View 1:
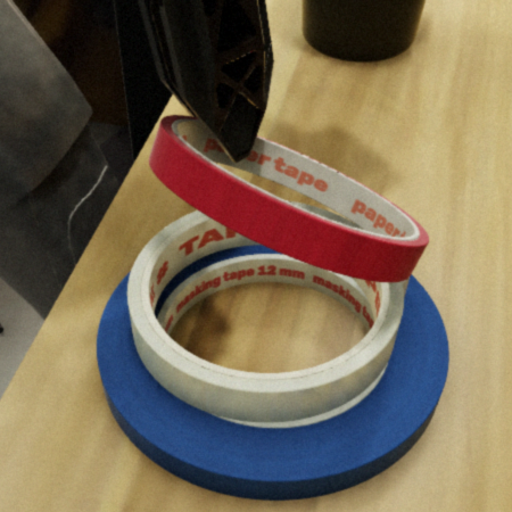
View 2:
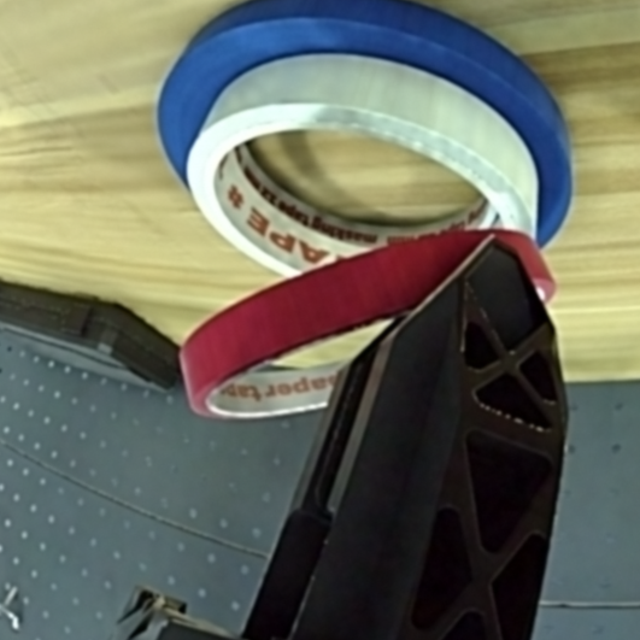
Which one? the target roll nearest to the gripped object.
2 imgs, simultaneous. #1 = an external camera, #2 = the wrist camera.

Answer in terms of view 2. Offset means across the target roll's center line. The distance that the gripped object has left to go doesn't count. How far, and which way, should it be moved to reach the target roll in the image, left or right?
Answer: 6 mm left

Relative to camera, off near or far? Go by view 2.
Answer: Near

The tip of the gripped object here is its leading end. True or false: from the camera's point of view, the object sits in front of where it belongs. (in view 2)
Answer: True

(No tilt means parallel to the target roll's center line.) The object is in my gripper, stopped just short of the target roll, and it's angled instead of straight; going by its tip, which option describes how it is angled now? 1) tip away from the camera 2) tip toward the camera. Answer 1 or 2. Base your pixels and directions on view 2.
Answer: 2

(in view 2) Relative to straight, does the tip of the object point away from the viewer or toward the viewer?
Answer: toward

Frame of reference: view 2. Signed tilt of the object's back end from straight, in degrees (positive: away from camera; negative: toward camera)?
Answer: +3.0°

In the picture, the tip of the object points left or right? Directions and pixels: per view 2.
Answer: left

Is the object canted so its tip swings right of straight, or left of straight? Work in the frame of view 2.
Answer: Left
